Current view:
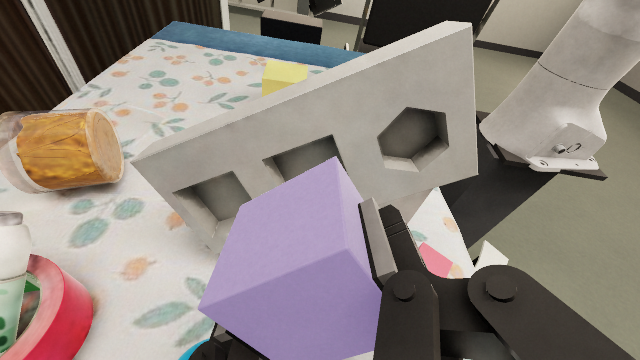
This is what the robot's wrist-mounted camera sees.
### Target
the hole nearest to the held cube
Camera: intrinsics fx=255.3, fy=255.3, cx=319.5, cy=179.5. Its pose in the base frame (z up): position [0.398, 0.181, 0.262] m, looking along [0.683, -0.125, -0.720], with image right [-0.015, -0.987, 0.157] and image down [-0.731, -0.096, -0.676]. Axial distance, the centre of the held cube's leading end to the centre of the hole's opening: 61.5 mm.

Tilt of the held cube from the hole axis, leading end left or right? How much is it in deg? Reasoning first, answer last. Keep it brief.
Leading end at (314, 219)
50 mm back along its center line: (313, 325)
If it were straight, that would be at (316, 328)
The difference has a component of 3.5 px left
At about 3.18 px/mm, that's 3.5 / 3.18 = 1.1 mm
Its tail end leans asin(1.1 / 50) = 1° that way, so its leading end points right
So: right, 1°

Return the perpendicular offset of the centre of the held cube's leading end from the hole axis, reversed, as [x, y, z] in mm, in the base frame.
[-3.6, 0.3, -15.3]

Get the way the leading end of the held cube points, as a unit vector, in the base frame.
[0.97, -0.05, -0.26]

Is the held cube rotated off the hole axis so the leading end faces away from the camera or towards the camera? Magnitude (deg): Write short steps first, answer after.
Leading end at (314, 219)
50 mm back along its center line: (313, 325)
If it were straight, that would be at (316, 328)
The difference has a component of 2.7 px towards the camera
At about 1.63 px/mm, that's 2.7 / 1.63 = 1.7 mm
Its tail end leans asin(1.7 / 50) = 2° that way, so its leading end points away from the camera
So: away, 2°

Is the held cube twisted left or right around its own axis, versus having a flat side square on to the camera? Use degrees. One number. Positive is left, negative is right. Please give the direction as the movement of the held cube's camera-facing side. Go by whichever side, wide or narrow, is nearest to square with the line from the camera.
+32

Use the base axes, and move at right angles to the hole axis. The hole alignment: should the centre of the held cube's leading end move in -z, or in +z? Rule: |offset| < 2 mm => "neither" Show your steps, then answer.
Move right ≈ -2.4 mm, along [0.01, -0.99, 0.14]
Move away from the camera ≈ 15.5 mm, along [-0.23, -0.14, -0.96]
z: -2.4 × 0.14 + 15.5 × -0.96 = -15.2 mm
So: -z

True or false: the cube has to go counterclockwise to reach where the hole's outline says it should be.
False.

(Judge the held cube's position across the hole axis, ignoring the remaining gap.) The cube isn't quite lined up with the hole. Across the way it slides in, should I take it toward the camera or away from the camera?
away

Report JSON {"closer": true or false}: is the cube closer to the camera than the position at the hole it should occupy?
{"closer": true}

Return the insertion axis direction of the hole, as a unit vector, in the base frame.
[0.97, -0.02, -0.23]

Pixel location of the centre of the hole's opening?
(310, 177)

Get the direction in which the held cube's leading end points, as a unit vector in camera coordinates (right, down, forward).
[-0.01, -0.53, 0.85]

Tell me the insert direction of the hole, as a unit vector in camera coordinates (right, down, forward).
[-0.03, -0.56, 0.83]

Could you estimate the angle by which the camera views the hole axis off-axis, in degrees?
33°

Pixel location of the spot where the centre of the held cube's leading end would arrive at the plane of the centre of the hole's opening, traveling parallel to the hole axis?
(313, 157)

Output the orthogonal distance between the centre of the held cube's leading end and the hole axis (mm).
15.7 mm
